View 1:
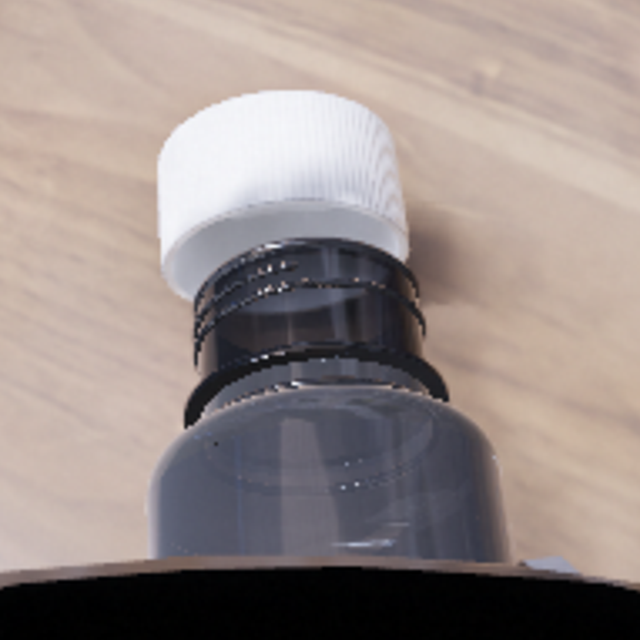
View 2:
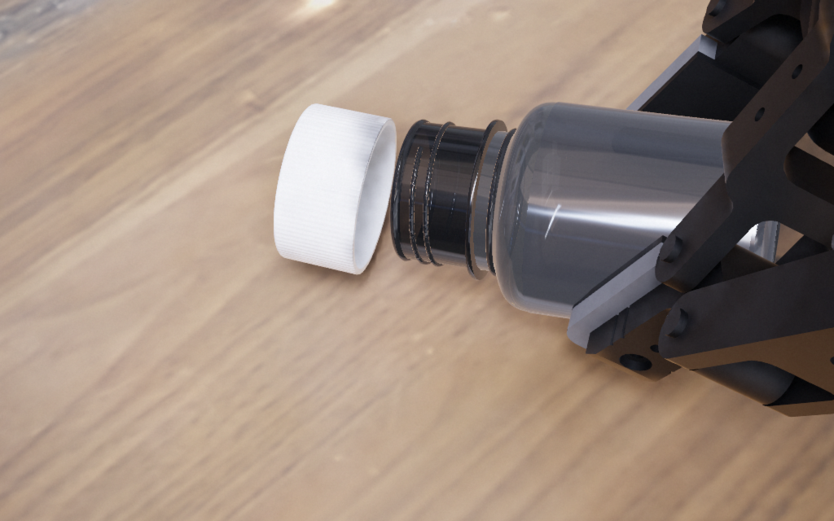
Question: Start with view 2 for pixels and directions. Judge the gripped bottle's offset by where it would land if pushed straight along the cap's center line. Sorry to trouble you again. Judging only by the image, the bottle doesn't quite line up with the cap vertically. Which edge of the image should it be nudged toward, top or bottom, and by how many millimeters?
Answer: Bottom, 3.2 mm
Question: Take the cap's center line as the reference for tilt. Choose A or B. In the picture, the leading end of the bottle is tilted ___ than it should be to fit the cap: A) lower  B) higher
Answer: A
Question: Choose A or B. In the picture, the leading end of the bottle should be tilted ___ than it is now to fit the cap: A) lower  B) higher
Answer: B
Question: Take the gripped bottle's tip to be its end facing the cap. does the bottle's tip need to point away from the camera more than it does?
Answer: no
